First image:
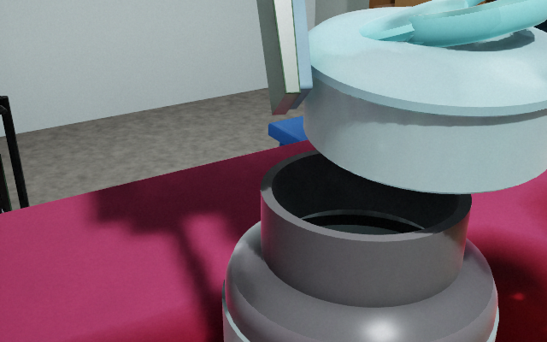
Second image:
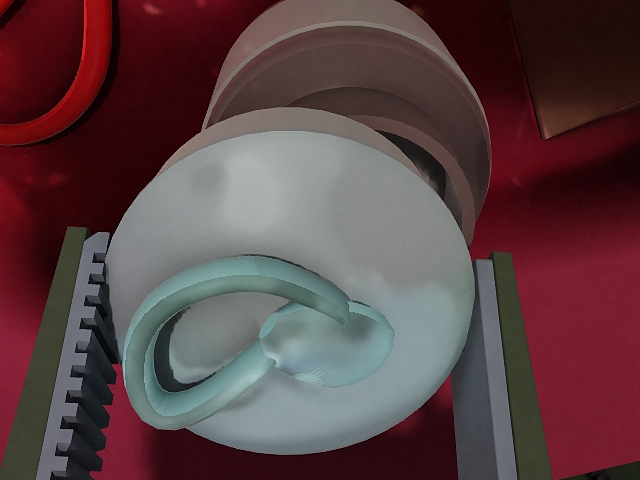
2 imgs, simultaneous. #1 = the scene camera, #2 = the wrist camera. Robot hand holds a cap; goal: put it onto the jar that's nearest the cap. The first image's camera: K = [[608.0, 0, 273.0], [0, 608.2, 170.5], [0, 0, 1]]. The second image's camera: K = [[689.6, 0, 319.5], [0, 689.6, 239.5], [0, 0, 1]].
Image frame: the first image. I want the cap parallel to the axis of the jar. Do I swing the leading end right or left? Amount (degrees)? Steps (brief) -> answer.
Leading end at (424, 130)
30 mm back along its center line: (441, 17)
If it were straight, that would be at (437, 14)
The difference has a component of 4.4 px right
At about 4.3 px/mm, that's 4.4 / 4.3 = 1.0 mm
Its tail end leans asin(1.0 / 30) = 2° that way, so its leading end points left
Answer: 2° right

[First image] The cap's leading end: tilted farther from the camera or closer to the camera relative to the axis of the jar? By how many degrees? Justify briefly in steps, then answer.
If it were straight, the cap would be seen about 69° from end-on
It's seen about 64° from end-on
Its tail end leans 69 - 64 = 5° closer to the camera, so its leading end points farther from the camera
Answer: 5° farther

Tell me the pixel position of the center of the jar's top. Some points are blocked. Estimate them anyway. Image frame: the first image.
(363, 186)

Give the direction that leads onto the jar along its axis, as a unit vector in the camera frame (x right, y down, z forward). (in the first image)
[0.00, 0.91, 0.42]

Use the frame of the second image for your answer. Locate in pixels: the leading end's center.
(290, 256)

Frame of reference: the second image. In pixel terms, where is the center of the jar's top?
(353, 231)

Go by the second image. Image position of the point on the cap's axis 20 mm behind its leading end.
(290, 305)

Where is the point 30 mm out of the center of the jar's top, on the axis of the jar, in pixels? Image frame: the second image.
(363, 307)

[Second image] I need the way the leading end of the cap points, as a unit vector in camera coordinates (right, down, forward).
[-0.03, -0.42, 0.91]

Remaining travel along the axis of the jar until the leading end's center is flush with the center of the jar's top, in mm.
16.6 mm

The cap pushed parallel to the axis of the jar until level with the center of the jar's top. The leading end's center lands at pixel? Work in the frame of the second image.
(291, 218)

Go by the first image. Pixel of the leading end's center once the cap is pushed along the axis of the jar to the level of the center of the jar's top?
(417, 187)
